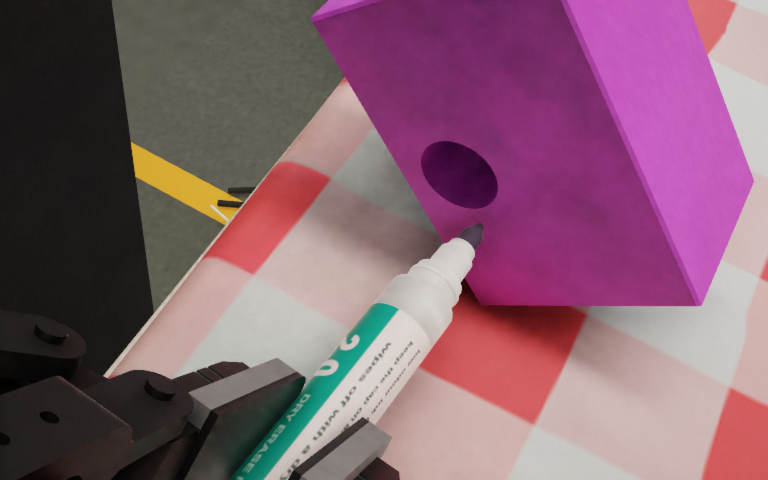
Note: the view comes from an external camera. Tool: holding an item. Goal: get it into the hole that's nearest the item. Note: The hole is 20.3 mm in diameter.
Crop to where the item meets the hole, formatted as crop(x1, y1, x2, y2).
crop(290, 80, 650, 440)
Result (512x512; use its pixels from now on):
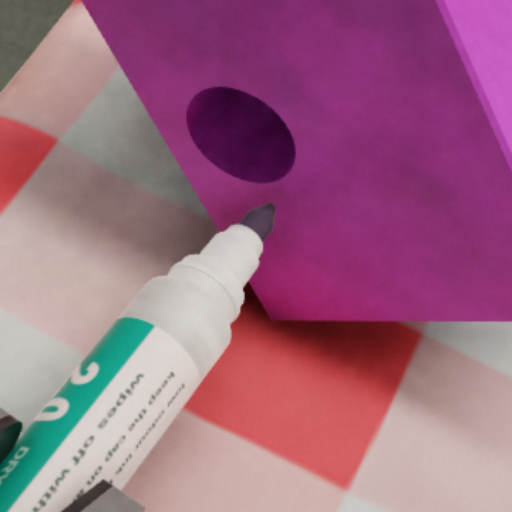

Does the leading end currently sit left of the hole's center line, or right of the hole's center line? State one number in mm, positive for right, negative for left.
+11

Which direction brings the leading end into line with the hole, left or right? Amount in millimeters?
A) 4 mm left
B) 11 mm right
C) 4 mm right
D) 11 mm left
D

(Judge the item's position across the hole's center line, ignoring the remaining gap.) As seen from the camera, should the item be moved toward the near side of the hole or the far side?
near

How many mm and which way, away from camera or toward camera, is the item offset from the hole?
7 mm away from the camera.

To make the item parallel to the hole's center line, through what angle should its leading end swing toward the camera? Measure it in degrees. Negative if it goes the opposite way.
-3

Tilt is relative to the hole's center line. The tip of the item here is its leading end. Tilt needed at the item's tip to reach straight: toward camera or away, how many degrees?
Away, 3°

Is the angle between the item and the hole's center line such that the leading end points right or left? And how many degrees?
Right, 3°

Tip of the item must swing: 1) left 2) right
1
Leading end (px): (272, 205)
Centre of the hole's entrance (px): (239, 136)
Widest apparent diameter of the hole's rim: 121 px
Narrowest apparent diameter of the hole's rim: 79 px
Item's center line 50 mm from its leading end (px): (103, 421)
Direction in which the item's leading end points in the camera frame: [0.56, -0.65, 0.52]
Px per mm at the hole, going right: 6.0
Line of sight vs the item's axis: 54°
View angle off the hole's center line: 49°
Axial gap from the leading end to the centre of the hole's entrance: 3 mm
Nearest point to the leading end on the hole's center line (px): (231, 147)
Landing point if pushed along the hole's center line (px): (279, 194)
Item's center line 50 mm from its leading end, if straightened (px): (124, 426)
